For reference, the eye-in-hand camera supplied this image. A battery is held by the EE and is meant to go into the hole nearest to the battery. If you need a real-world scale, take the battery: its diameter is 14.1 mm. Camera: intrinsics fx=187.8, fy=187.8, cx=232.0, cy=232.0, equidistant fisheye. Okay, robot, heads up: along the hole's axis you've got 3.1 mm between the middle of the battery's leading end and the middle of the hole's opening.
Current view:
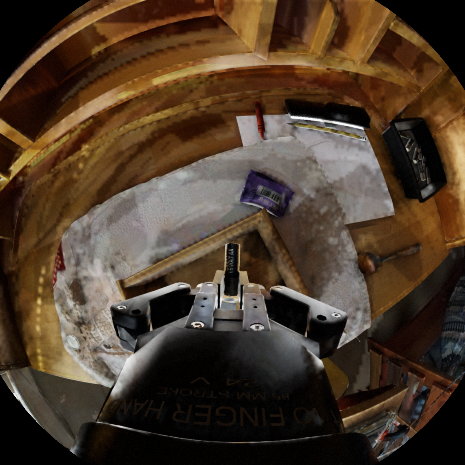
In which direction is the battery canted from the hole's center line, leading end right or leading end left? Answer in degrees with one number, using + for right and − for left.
-1
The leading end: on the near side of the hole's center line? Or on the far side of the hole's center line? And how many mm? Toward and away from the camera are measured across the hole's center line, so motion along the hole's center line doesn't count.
Unclear from this view: probably between 2.0 mm to the near side and 17.0 mm to the far side. A closer look or another angle would help.
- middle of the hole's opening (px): [228, 299]
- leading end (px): [230, 296]
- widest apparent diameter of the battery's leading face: 14 px
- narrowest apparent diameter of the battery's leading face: 2 px
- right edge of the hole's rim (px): [236, 299]
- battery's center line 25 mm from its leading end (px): [231, 270]
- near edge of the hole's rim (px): [228, 301]
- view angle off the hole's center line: 77°
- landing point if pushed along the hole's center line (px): [230, 299]
